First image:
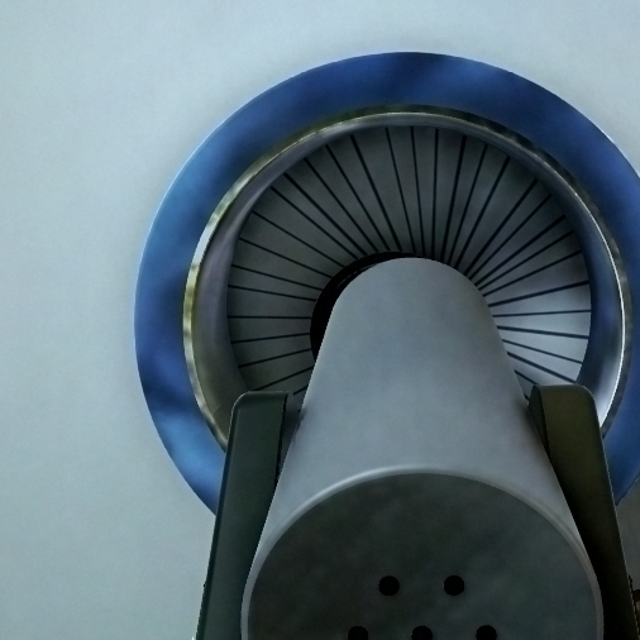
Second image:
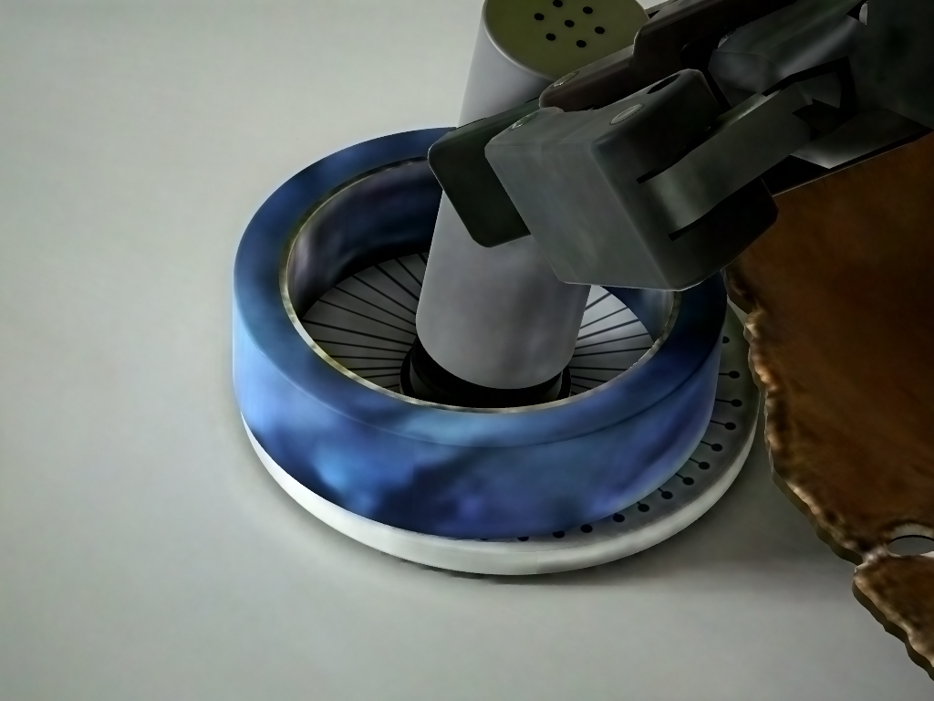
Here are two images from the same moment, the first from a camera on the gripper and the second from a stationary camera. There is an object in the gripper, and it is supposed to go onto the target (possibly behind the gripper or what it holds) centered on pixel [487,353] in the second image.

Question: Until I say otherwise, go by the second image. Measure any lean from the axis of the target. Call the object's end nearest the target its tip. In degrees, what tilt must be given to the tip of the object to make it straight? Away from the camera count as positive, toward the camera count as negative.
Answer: -4°
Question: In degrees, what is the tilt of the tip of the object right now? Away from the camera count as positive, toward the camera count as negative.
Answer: +4°
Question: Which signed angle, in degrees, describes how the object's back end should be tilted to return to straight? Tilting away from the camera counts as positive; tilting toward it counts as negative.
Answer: +4°
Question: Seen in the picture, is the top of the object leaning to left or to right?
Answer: right
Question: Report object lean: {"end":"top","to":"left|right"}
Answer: {"end":"top","to":"right"}
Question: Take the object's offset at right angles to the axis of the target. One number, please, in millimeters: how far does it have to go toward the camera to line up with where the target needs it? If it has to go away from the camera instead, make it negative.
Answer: +3.5 mm
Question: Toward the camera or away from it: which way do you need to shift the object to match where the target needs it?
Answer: Toward
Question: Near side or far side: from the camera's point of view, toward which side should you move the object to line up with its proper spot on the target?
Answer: Near side
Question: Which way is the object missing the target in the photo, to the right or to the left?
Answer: It's missing it to the right.
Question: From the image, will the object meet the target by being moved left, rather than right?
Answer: Yes
